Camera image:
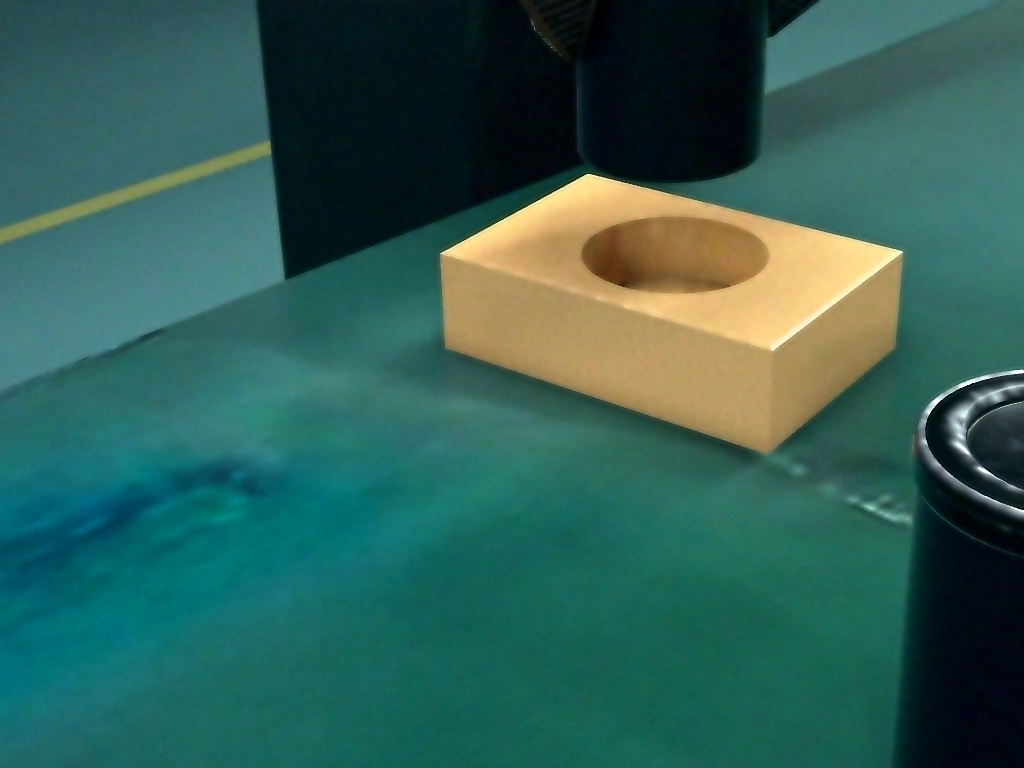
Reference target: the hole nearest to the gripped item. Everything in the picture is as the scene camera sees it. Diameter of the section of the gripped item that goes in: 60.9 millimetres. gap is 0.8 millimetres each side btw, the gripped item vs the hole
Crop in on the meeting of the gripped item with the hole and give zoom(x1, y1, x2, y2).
zoom(430, 0, 860, 430)
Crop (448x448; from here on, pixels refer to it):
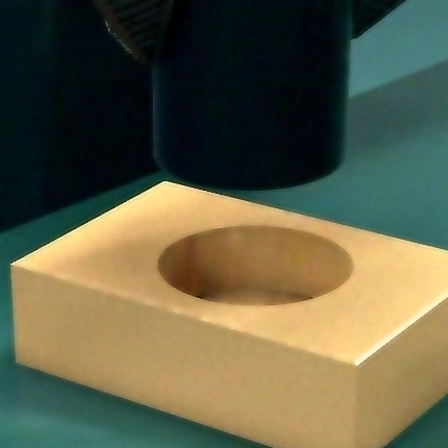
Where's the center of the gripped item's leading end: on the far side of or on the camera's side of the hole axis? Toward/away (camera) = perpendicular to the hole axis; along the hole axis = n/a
far side
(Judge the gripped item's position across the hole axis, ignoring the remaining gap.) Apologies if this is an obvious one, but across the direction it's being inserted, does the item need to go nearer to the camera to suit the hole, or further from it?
nearer
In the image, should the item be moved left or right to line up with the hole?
Right
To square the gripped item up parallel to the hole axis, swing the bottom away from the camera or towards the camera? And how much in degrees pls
towards, 0.5°
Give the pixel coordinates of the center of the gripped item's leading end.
(249, 154)
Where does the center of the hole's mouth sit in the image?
(255, 263)
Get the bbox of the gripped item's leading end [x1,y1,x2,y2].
[154, 121, 346, 191]
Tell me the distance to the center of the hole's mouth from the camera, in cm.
58.9 cm
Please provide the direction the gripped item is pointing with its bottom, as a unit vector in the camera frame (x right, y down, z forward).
[0.03, 0.87, 0.48]
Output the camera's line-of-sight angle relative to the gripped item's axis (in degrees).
68.7°
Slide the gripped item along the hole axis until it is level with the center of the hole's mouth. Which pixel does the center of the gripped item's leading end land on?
(248, 249)
